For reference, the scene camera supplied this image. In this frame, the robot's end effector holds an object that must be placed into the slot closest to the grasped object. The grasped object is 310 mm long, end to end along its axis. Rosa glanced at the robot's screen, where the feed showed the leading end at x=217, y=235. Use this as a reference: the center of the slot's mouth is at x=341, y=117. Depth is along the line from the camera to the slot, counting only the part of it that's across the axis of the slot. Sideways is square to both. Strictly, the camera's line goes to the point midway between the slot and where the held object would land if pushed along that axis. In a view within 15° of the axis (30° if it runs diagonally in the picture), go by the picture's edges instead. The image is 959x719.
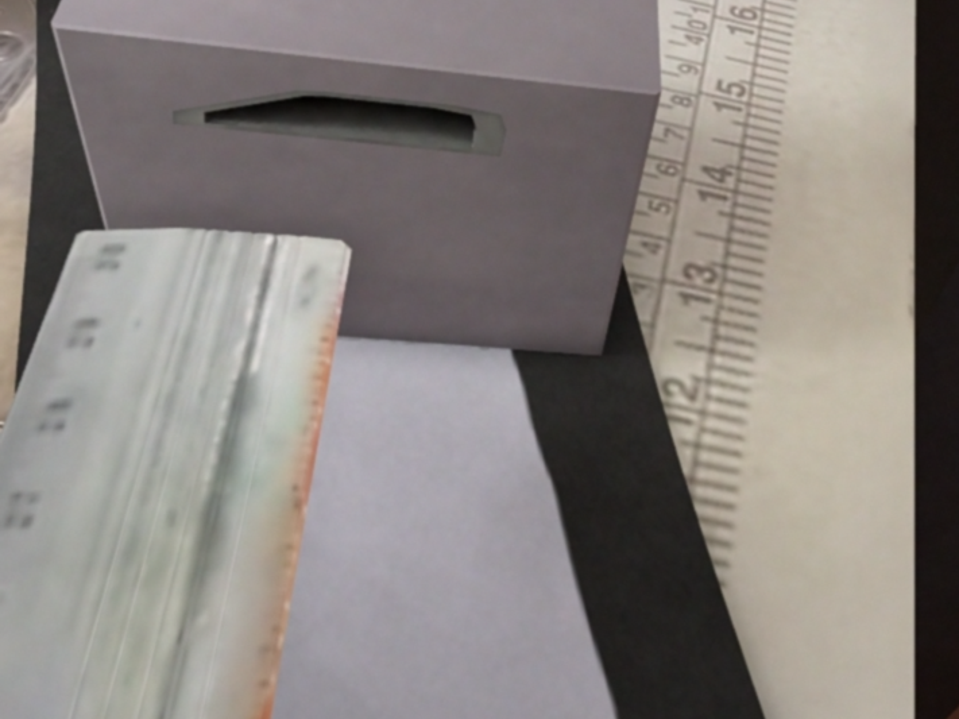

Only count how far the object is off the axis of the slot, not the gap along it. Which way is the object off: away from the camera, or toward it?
toward
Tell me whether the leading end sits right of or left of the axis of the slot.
left
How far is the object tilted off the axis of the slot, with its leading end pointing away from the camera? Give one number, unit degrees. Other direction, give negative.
1
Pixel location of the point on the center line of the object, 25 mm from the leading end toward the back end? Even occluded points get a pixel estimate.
x=164, y=426
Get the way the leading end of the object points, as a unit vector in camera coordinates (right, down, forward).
[-0.05, -0.76, 0.65]
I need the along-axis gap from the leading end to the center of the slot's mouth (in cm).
2.38
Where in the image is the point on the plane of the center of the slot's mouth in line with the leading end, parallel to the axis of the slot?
x=257, y=90
